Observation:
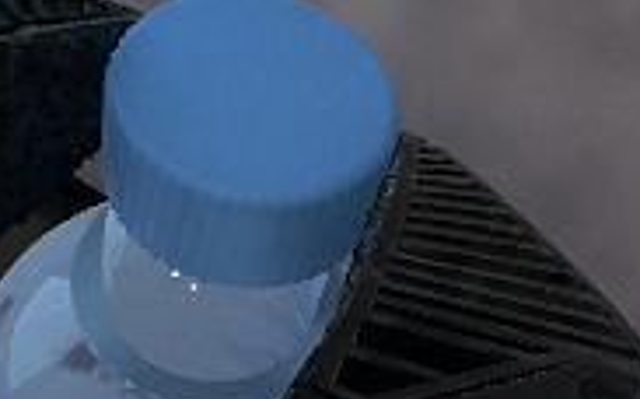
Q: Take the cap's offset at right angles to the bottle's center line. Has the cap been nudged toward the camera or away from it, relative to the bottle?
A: Away from it
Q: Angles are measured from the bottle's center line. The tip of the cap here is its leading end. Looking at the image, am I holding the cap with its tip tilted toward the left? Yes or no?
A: No
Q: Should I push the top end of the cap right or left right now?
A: Right
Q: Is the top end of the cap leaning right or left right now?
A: Left
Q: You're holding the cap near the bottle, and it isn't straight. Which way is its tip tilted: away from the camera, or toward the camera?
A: toward
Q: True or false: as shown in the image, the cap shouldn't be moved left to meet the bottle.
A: False
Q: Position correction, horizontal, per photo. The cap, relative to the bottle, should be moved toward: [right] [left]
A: Left
